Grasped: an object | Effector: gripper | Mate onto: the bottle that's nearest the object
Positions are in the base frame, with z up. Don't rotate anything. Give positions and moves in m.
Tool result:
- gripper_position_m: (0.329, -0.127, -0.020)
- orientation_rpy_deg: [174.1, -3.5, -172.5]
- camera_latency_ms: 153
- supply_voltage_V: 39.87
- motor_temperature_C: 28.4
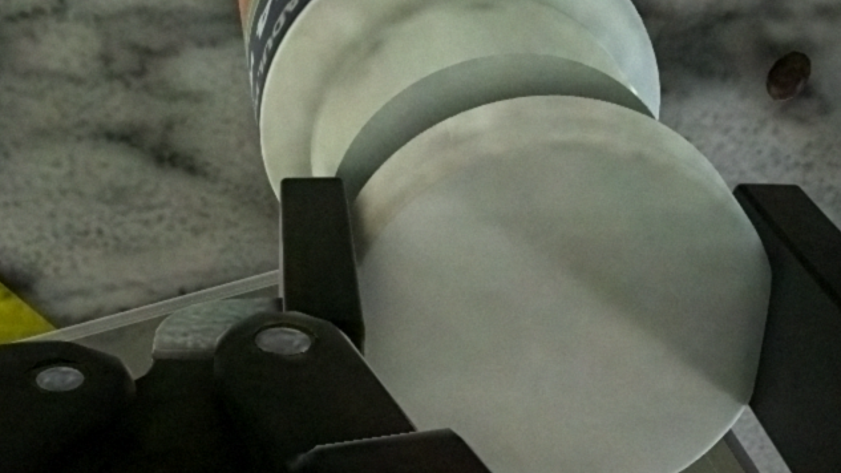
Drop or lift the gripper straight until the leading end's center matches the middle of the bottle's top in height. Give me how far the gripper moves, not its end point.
(0.000, 0.000, -0.007)
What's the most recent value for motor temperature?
28.4 C
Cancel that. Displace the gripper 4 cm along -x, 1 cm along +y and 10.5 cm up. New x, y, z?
(0.289, -0.117, 0.085)
